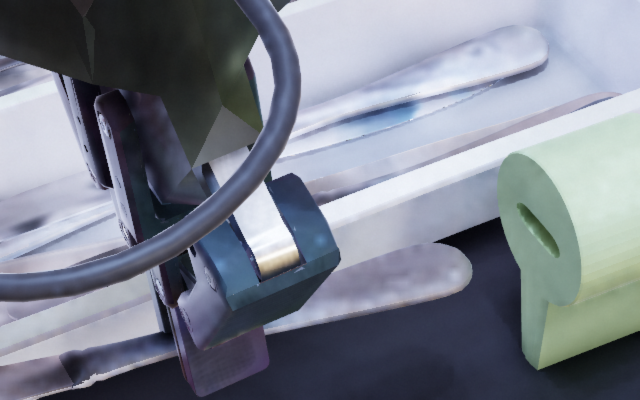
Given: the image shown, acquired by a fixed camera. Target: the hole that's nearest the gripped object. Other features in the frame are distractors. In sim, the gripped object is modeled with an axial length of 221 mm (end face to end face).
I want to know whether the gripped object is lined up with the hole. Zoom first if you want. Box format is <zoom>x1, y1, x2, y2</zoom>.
<zoom>270, 10, 640, 380</zoom>
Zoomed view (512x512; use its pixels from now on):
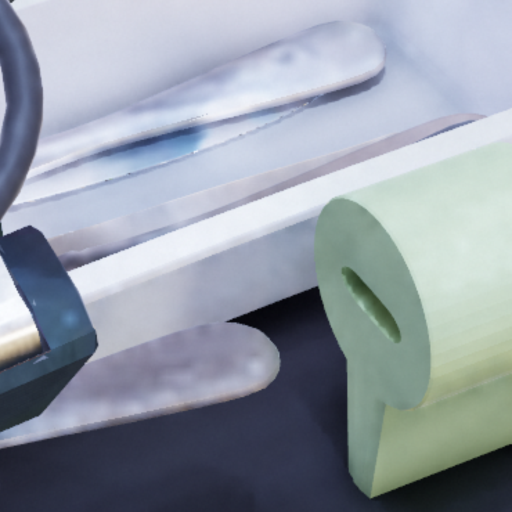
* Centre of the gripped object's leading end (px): x=273, y=345
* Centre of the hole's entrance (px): x=370, y=304
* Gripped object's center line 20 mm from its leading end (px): x=186, y=369
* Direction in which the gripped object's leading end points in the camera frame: [0.89, -0.23, 0.40]
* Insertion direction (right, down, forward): [0.89, -0.31, 0.33]
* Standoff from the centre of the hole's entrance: 22.8 mm
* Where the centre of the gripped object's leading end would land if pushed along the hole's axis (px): x=370, y=310
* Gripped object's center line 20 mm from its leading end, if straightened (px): x=185, y=377
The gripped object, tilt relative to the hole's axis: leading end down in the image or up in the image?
Down
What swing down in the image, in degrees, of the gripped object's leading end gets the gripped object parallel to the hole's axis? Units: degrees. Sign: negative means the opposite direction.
-4
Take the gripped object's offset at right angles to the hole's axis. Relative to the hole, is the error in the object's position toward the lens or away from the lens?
Away from the lens
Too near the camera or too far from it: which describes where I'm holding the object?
Too far from it.
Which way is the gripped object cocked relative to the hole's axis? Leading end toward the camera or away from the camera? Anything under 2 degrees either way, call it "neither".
Away
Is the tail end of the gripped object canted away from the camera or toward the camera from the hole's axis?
Toward
